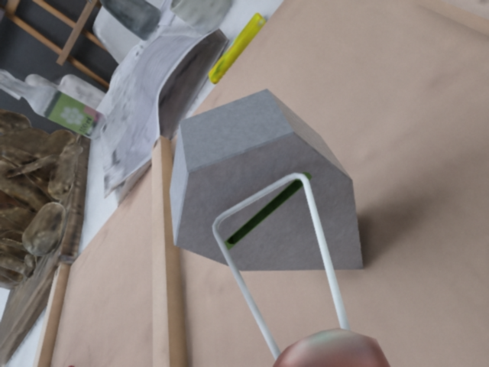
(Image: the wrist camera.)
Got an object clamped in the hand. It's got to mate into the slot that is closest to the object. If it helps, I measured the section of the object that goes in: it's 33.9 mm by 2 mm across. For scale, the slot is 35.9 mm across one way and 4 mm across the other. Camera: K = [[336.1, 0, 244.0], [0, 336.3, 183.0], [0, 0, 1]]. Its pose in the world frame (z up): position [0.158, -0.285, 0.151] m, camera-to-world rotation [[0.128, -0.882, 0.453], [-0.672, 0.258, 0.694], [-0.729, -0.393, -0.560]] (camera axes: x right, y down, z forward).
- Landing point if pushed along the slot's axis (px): (253, 188)
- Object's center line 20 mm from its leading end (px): (272, 242)
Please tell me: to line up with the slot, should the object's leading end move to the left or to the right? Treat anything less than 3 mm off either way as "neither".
neither
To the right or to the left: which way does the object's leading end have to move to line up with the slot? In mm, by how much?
0.3 mm right
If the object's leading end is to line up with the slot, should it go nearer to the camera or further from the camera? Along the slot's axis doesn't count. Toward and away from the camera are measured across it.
Further
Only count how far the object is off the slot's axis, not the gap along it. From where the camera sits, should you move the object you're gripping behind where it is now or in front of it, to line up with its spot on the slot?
Behind
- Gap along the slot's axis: 2.8 mm
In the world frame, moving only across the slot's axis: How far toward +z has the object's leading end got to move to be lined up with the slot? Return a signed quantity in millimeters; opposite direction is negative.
-11.4
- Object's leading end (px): (255, 194)
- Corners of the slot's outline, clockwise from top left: (225, 241), (297, 178), (304, 183), (233, 245)
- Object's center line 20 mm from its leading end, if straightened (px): (272, 242)
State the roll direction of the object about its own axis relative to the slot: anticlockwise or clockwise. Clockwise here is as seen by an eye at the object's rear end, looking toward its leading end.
Clockwise
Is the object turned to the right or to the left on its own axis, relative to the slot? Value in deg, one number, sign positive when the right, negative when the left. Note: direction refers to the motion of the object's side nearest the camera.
16.7
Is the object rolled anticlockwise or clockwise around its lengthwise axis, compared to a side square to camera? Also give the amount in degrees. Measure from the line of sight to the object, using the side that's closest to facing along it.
13.5° anticlockwise
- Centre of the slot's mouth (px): (263, 214)
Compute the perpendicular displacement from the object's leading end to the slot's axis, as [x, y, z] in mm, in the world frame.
[-3.4, 6.1, -11.4]
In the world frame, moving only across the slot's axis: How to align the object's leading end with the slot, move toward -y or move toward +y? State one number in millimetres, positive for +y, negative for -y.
6.1
